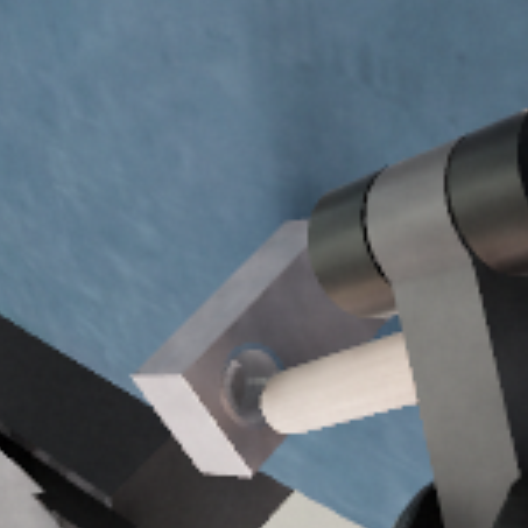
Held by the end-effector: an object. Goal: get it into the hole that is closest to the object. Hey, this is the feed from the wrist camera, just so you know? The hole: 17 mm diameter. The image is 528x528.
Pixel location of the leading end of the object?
(282, 404)
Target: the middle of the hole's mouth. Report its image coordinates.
(254, 385)
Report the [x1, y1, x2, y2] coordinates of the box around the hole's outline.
[224, 349, 282, 422]
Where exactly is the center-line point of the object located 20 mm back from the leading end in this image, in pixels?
(335, 391)
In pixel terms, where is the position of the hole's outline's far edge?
(282, 385)
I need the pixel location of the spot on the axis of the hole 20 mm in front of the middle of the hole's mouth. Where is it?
(309, 385)
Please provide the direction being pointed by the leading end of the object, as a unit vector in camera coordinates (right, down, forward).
[-0.64, 0.25, 0.73]
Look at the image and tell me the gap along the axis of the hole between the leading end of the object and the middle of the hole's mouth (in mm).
5.6
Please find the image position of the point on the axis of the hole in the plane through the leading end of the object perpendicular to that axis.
(268, 385)
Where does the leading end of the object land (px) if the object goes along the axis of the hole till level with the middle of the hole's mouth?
(267, 404)
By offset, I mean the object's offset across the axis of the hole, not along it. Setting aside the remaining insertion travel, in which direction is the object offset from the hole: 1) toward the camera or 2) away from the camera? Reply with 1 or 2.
2
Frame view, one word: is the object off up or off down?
down
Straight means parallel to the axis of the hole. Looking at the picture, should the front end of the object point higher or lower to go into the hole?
higher
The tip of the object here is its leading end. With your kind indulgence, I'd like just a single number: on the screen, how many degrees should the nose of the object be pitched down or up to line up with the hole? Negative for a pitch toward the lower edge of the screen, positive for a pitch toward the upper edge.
+8°
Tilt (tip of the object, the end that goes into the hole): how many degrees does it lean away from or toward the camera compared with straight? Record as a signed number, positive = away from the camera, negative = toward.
3°
